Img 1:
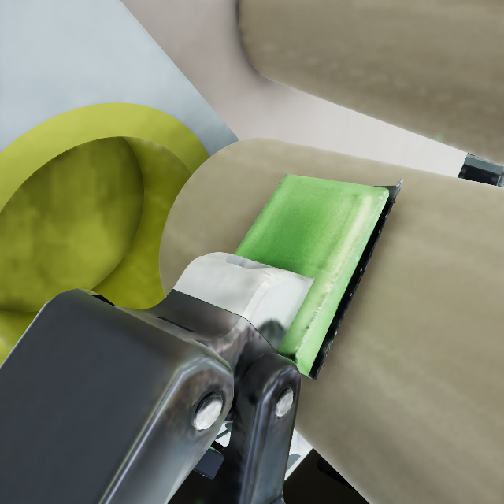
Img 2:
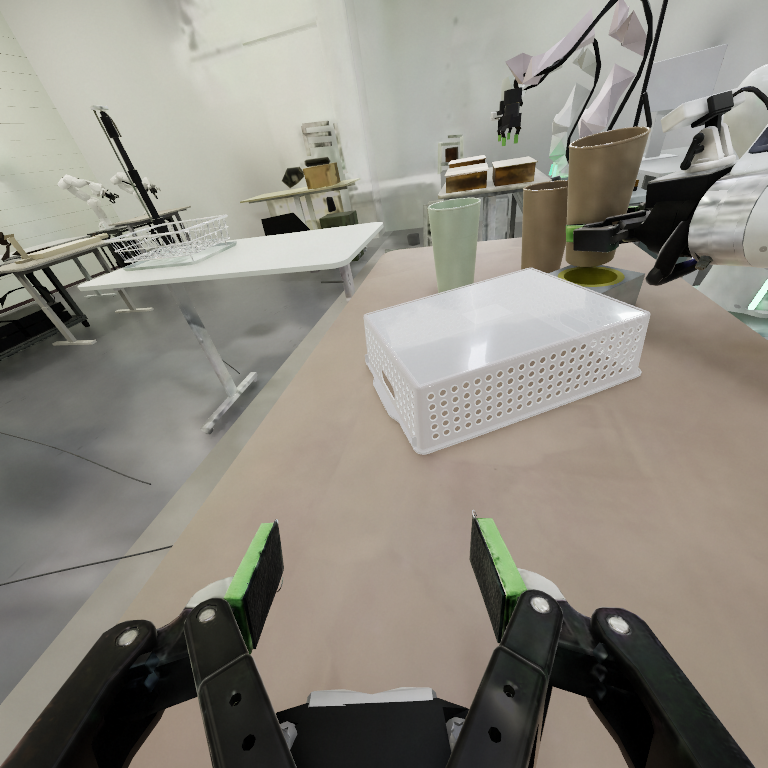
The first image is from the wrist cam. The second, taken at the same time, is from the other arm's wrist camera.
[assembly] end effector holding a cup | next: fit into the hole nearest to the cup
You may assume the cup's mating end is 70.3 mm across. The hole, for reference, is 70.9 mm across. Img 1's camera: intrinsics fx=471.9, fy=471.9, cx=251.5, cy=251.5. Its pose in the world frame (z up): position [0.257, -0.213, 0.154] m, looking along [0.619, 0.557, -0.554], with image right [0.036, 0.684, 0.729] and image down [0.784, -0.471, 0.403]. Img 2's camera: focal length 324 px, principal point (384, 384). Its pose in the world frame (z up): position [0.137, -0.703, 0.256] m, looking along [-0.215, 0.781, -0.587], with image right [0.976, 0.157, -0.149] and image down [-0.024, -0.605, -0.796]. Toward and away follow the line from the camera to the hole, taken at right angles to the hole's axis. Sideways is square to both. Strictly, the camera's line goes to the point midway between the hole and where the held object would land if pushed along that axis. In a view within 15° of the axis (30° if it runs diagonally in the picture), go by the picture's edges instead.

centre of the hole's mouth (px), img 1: (111, 257)
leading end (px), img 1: (241, 235)
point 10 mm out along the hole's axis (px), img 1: (131, 272)
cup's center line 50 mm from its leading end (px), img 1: (364, 301)
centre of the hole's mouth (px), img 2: (589, 275)
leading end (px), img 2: (588, 258)
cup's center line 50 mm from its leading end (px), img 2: (594, 225)
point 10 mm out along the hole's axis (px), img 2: (591, 269)
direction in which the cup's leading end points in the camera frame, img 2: [0.24, 0.74, 0.63]
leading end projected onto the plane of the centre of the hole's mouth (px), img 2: (587, 267)
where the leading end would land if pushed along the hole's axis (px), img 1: (213, 221)
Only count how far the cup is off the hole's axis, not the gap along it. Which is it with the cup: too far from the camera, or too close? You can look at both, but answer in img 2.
Too far from the camera, 40 mm.
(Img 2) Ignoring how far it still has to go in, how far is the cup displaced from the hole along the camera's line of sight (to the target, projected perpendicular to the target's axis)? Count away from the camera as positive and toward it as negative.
+40 mm
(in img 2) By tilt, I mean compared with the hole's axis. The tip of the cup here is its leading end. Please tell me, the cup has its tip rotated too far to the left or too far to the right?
Too far to the right.
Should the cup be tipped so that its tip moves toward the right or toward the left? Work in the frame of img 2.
Its tip should move toward the left.
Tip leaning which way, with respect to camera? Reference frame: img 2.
Away from the camera.
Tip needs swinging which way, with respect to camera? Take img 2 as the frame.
Toward the camera.
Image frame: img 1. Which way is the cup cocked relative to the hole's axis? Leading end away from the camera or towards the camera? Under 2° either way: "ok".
away
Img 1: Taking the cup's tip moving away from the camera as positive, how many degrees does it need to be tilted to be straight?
-6°
